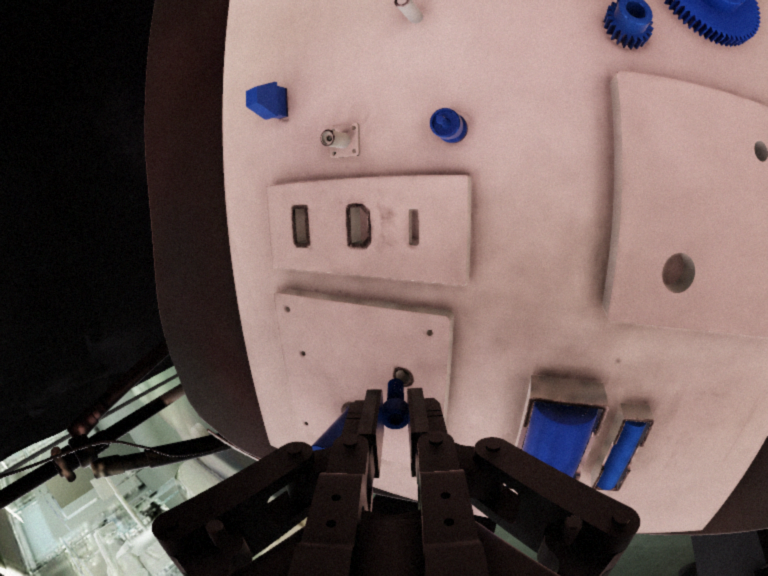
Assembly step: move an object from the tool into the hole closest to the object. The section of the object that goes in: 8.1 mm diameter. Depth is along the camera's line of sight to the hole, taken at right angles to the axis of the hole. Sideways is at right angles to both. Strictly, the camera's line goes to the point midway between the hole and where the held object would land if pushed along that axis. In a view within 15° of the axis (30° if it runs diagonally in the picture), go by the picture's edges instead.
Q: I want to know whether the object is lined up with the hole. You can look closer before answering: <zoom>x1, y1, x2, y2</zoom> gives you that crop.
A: <zoom>330, 330, 430, 430</zoom>
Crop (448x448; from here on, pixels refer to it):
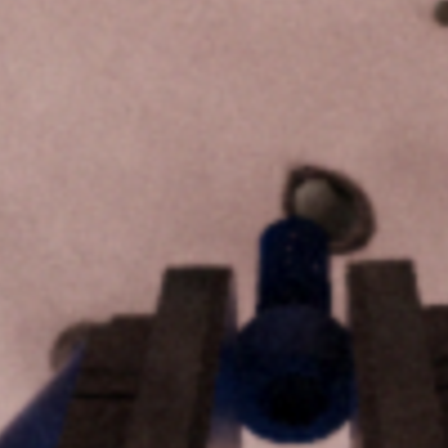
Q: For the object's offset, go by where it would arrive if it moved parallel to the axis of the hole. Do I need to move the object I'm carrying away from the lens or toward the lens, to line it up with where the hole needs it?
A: I need to move it away from the lens.
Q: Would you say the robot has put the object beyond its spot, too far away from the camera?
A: No
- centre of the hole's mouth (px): (326, 211)
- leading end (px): (294, 242)
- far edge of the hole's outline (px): (309, 233)
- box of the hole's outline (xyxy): [293, 180, 359, 242]
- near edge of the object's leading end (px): (311, 216)
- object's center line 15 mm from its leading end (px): (293, 322)
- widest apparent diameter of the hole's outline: 72 px
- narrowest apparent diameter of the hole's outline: 56 px
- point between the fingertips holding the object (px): (293, 377)
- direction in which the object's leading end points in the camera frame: [0.03, -0.31, 0.95]
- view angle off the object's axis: 35°
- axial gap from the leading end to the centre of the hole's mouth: 11.6 mm
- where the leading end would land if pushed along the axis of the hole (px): (331, 194)
